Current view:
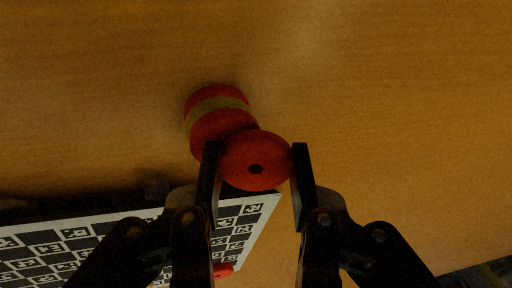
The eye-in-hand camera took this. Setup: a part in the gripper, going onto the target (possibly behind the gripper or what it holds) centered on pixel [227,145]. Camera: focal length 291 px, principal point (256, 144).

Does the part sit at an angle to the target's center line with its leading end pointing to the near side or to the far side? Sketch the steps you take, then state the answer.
If it were straight, the part would be seen about 53° from end-on
It's seen about 46° from end-on
Its tail end leans 53 - 46 = 7° to the near side, so its leading end points to the far side
So: far side
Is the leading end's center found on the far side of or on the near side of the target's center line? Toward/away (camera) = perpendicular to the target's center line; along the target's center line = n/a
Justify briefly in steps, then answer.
Leading end at (255, 155), target at (227, 145)
Gap along the axis ≈ 7.5 mm
Pushed straight on, it lands at (252, 145)
Its miss has a component of 6.5 px to the far side
Scale that way ≈ 1.22 px/mm
Offset = 6.5 / 1.22 = 5.3 mm
So: far side
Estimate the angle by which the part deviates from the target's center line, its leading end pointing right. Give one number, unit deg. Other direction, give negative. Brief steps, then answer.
Leading end at (255, 155)
10 mm back along its center line: (255, 170)
If it were straight, that would be at (260, 171)
The difference has a component of 4.8 px left
At about 2.02 px/mm, that's 4.8 / 2.02 = 2.4 mm
Its tail end leans asin(2.4 / 10) = 14° that way, so its leading end points right
So: 14
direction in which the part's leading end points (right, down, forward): [0.00, -0.69, 0.72]
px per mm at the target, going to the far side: 1.3
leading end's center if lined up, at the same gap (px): (230, 156)
